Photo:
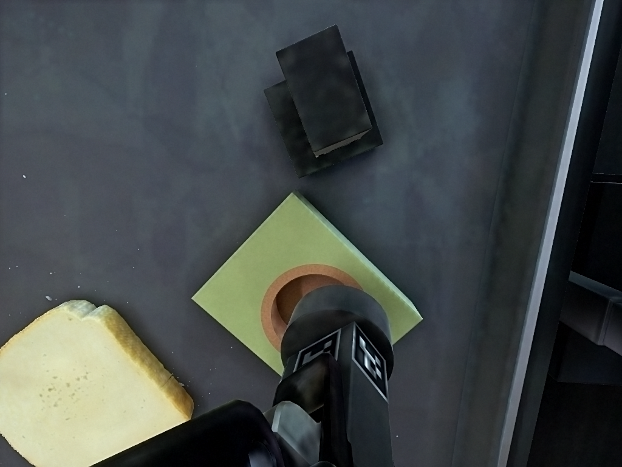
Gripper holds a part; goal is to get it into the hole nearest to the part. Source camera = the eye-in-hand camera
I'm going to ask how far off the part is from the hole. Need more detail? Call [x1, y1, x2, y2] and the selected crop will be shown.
[200, 190, 430, 420]
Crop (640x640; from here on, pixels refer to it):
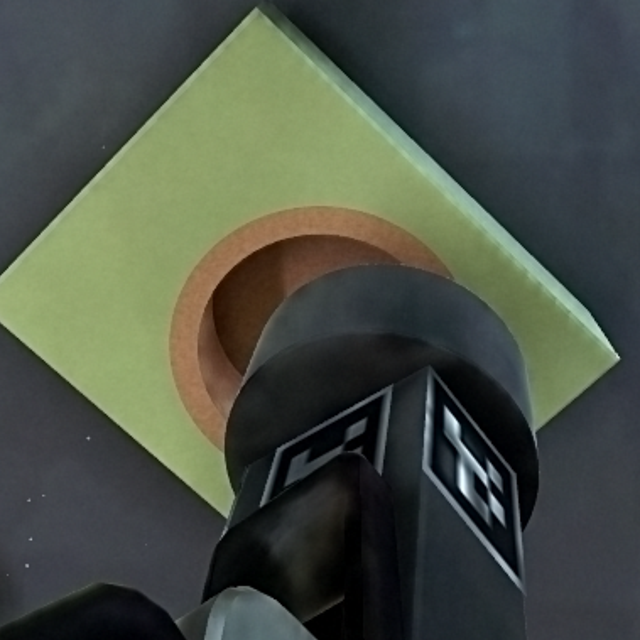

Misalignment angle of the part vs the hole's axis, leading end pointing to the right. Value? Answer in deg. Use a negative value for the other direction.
7

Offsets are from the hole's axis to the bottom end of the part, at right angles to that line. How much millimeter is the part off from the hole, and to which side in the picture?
10.9 mm to the right

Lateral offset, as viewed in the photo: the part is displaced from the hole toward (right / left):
Right

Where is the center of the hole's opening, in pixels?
(320, 352)

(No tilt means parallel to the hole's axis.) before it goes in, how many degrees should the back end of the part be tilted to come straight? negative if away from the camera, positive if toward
+5°

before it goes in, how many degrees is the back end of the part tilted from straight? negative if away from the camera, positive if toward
-5°

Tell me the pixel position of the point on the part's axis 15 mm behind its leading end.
(379, 450)

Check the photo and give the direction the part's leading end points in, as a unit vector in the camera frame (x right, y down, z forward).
[0.16, -0.30, 0.94]

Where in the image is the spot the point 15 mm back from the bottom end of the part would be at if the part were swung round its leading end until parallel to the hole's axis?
(393, 442)

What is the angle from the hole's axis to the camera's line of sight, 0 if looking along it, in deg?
27°

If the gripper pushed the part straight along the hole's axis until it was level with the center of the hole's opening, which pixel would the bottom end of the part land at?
(381, 324)

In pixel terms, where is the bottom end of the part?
(388, 386)

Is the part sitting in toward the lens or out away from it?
in

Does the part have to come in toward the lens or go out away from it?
out

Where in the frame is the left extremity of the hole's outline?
(197, 353)

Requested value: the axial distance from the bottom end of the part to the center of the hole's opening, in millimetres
21.3 mm

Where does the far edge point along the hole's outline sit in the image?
(324, 463)
